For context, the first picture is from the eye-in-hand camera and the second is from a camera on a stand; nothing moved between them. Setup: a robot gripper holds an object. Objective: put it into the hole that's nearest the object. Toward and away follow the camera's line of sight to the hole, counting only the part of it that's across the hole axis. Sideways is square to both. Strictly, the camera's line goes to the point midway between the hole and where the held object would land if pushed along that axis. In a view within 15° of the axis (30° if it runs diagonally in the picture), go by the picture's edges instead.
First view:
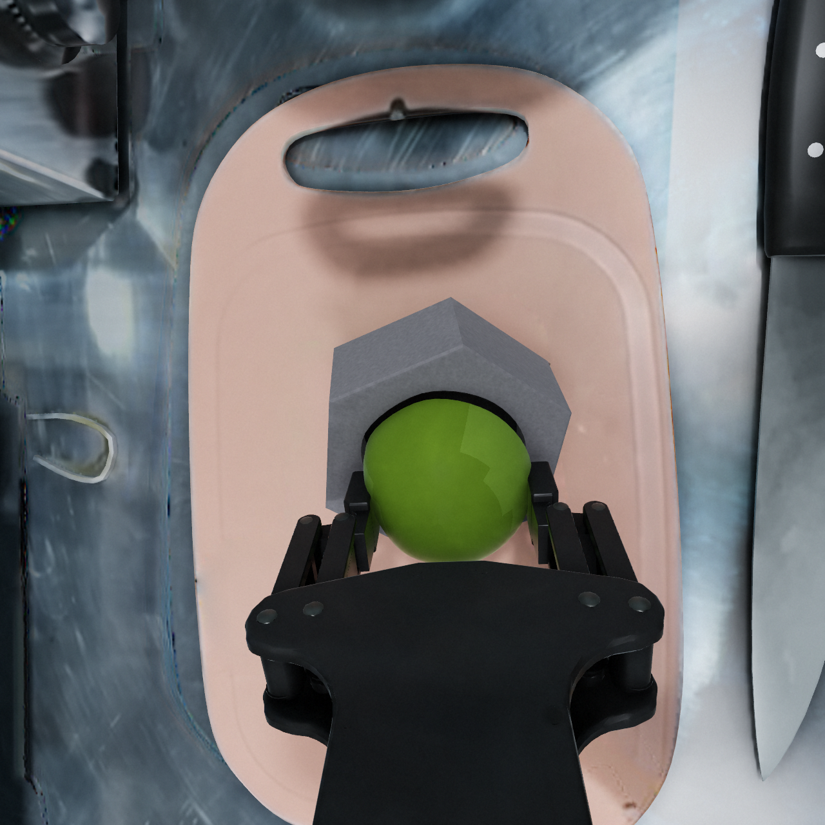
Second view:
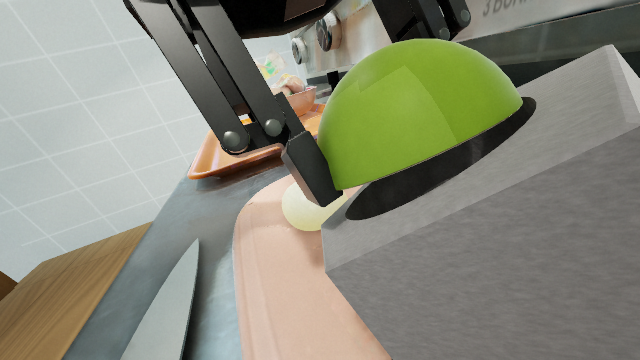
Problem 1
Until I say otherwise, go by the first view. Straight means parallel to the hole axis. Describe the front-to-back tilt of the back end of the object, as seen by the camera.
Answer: Leaning toward the camera
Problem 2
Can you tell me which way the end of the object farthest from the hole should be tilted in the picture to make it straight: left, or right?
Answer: Right
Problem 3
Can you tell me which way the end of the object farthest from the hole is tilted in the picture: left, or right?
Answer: Left
